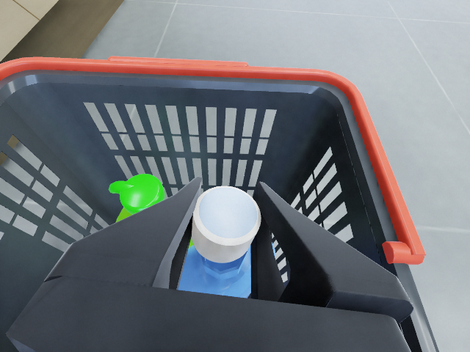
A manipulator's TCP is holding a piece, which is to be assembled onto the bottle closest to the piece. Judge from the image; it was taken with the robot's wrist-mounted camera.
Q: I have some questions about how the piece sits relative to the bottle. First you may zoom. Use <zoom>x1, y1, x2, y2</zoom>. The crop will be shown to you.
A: <zoom>160, 170, 280, 290</zoom>
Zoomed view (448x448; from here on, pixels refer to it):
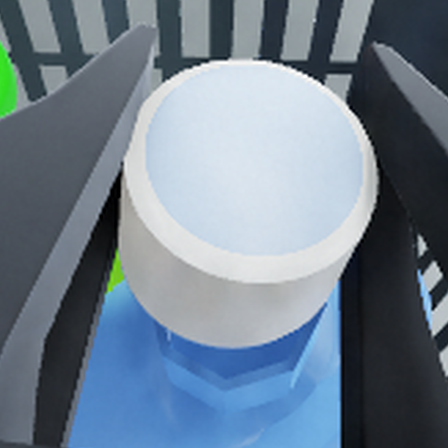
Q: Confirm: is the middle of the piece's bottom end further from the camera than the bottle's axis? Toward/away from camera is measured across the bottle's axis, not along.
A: yes
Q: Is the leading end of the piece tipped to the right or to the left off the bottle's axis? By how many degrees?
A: left, 8 deg
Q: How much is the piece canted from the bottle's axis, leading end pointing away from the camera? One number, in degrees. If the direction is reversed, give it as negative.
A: -8
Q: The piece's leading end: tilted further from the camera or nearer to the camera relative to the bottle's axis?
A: nearer
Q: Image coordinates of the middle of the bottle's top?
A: [236, 295]
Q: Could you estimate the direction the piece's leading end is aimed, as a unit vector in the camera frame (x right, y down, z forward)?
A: [-0.18, 0.64, 0.75]
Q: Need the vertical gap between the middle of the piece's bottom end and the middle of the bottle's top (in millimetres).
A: 5.2 mm
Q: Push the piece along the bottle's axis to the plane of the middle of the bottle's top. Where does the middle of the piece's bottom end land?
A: [230, 251]
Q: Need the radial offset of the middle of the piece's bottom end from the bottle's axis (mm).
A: 6.0 mm
